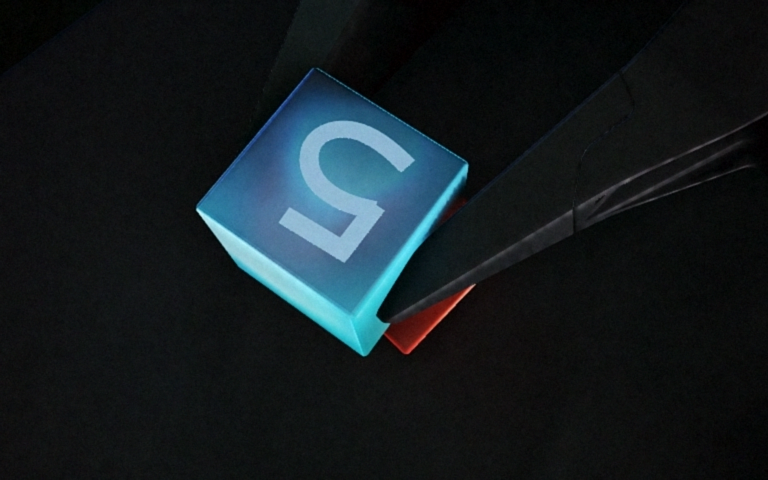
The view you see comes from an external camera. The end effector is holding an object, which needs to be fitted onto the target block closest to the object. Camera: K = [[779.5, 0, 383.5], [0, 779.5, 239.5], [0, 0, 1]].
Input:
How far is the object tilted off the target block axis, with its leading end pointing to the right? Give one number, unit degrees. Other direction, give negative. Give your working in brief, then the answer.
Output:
Leading end at (348, 247)
20 mm back along its center line: (338, 208)
If it were straight, that would be at (339, 230)
The difference has a component of 1.1 px to the left
At about 6.18 px/mm, that's 1.1 / 6.18 = 0.2 mm
Its tail end leans asin(0.2 / 20) = 1° that way, so its leading end points to the right
Answer: 1
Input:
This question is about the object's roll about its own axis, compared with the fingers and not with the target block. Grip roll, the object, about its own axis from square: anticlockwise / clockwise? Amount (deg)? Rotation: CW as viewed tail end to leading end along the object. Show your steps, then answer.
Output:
Across its leading end, its midline runs from (299, 311) to (395, 186)
Square in the fingers, that would run from (288, 301) to (406, 195)
So it's rolled about 11° anticlockwise
Answer: anticlockwise, 11 deg
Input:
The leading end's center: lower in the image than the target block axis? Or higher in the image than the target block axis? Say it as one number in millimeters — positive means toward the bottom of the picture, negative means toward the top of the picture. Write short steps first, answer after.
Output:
Leading end at (348, 247), target block at (404, 245)
Gap along the axis ≈ 5.5 mm
Pushed straight on, it lands at (350, 251)
Its miss has a component of 5.8 px toward the bottom of the picture
Scale that way ≈ 5.13 px/mm
Offset = 5.8 / 5.13 = 1.1 mm
Answer: 1.1
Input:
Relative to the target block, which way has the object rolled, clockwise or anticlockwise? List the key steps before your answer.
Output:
Across its leading end, its midline runs from (299, 311) to (395, 186)
Matched to the target block, that would run from (290, 303) to (404, 193)
So it's rolled about 9° anticlockwise
Answer: anticlockwise
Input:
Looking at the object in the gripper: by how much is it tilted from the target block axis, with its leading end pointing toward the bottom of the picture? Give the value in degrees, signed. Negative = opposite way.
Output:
11
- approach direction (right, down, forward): [0.03, 0.15, 0.99]
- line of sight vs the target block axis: 8 deg
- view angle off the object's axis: 19 deg
